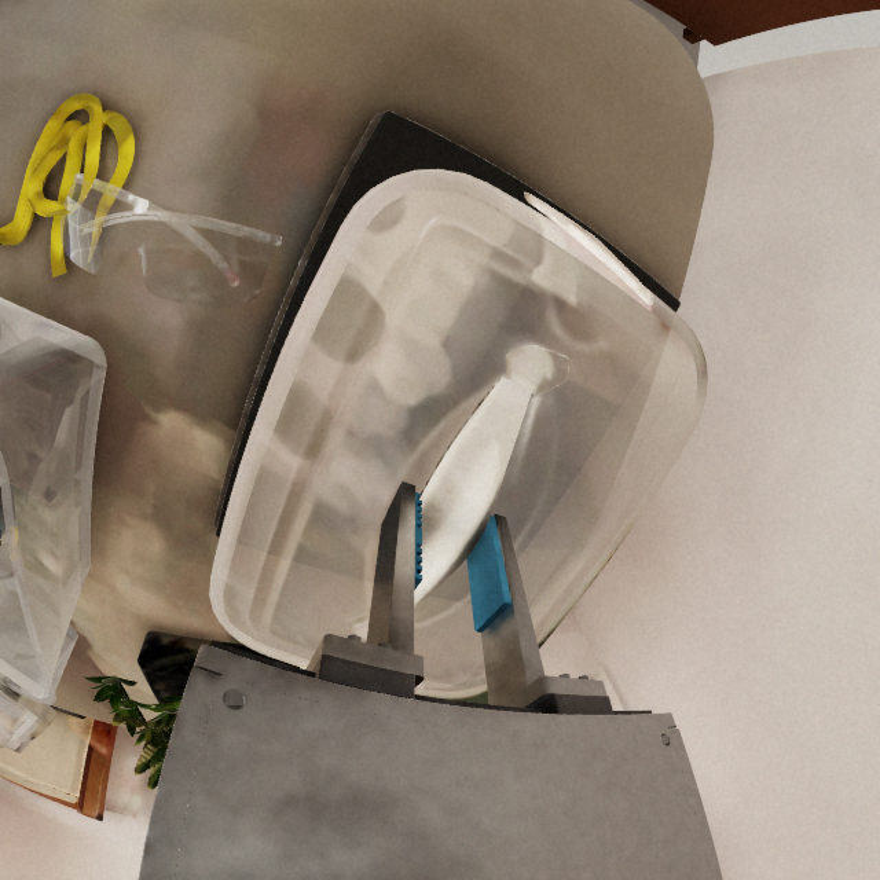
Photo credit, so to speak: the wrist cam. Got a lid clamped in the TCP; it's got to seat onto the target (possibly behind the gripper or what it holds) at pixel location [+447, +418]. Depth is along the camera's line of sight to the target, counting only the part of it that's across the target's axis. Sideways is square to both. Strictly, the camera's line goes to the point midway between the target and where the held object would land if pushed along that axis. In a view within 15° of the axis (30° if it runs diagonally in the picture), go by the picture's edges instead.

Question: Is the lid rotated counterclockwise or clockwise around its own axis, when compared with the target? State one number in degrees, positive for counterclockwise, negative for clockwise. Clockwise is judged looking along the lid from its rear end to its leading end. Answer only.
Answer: -1

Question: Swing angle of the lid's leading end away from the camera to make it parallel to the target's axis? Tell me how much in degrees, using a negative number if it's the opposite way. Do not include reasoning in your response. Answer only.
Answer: -7

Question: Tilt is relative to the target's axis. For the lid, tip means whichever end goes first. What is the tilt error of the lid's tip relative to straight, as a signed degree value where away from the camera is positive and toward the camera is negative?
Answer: +7°

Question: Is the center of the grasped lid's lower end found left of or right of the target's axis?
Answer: left

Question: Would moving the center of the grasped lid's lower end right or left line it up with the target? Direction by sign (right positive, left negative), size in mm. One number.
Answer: +15.3

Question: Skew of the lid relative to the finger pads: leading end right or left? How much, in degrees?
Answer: 0 deg

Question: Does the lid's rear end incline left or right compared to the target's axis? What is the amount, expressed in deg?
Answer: left, 1 deg

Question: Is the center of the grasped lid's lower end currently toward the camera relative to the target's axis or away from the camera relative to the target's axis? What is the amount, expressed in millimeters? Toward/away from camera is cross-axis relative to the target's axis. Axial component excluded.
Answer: away, 10.0 mm
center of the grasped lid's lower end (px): (451, 505)
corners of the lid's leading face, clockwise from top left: (387, 135), (723, 355), (484, 698), (200, 621)
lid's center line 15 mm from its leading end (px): (456, 522)
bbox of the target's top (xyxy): [214, 108, 683, 608]
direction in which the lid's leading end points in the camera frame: [-0.13, -0.36, 0.93]
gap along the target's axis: 61.2 mm
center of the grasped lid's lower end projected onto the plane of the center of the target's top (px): (428, 443)
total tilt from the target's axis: 7 deg
